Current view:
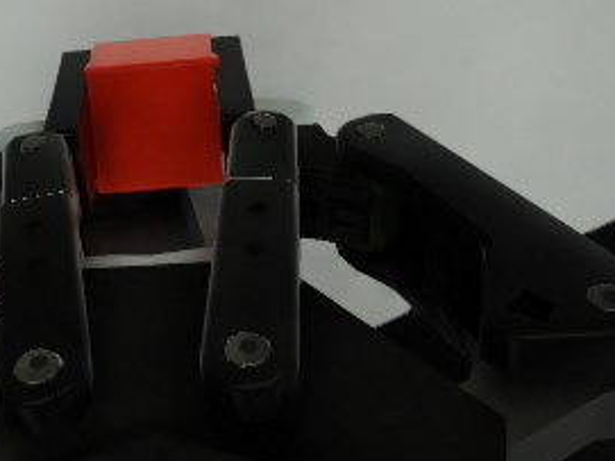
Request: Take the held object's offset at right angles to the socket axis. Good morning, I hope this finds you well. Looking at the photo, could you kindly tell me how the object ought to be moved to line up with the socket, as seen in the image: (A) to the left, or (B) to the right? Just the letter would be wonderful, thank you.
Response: A
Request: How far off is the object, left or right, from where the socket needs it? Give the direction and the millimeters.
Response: 11 mm right
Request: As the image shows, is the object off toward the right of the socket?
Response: Yes
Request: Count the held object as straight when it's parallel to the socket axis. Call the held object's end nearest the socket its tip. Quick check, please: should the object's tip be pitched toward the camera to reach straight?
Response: No
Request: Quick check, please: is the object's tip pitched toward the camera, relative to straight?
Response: Yes
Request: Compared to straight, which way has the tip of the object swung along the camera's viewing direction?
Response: Toward the camera
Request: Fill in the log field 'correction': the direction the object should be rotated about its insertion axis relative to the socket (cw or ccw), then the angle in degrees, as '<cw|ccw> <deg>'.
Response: ccw 10
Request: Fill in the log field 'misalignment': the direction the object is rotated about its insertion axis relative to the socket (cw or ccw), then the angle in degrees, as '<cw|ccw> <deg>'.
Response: cw 10
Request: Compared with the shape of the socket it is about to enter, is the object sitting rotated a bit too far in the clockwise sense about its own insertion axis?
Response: Yes
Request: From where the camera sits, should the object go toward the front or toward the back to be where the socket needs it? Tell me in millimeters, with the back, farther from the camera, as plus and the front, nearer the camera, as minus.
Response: +8 mm
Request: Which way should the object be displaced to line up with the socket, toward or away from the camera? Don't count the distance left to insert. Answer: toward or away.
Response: away
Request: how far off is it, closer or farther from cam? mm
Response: closer, 8 mm
